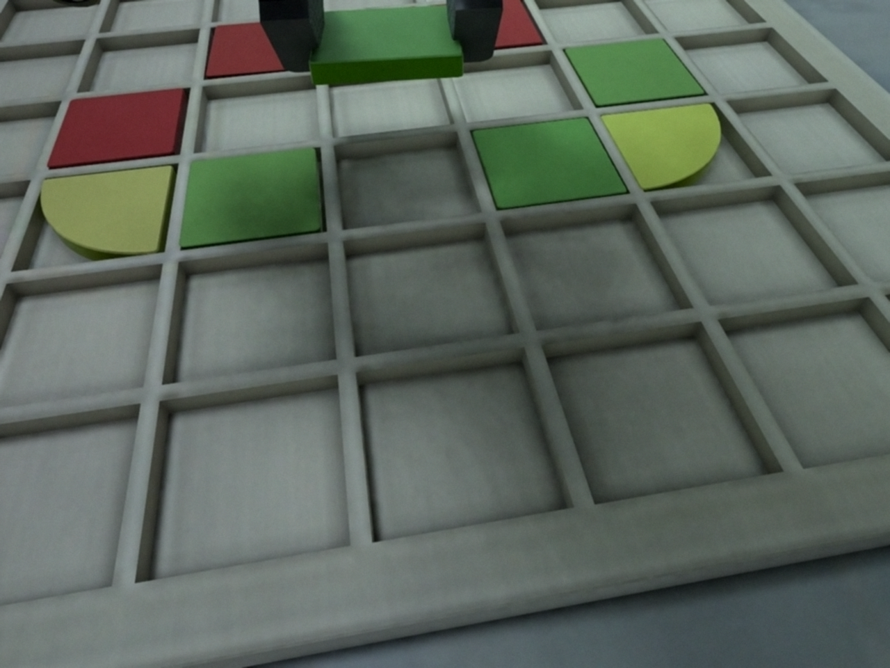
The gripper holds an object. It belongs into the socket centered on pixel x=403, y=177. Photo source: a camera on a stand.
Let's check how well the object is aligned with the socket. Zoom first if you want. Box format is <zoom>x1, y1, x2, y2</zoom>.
<zoom>210, 0, 600, 390</zoom>
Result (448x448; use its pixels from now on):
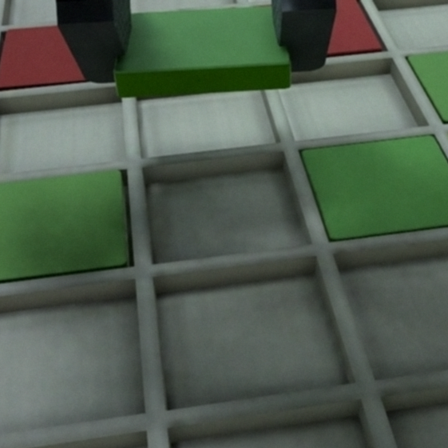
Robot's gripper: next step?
Tilt the object's tail end 7° toward the camera, pivoting on its leading end. Twist it 5° counterclockwise, as seen from its tail end. Move the object 0.9 mm right and 10.4 mm toward the camera. Then slide it straight in.
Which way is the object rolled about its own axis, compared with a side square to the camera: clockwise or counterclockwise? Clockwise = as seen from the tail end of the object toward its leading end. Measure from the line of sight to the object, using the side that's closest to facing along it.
Clockwise
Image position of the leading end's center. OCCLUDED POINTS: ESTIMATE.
(204, 60)
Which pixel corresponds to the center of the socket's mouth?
(222, 203)
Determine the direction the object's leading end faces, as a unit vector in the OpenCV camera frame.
[0.03, 0.71, 0.70]
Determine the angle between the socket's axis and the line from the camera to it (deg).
52°
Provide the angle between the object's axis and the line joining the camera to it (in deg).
70°
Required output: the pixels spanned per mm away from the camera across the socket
3.6
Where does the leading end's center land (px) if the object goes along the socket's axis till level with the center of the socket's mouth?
(214, 168)
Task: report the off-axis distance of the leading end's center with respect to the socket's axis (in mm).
10.4 mm
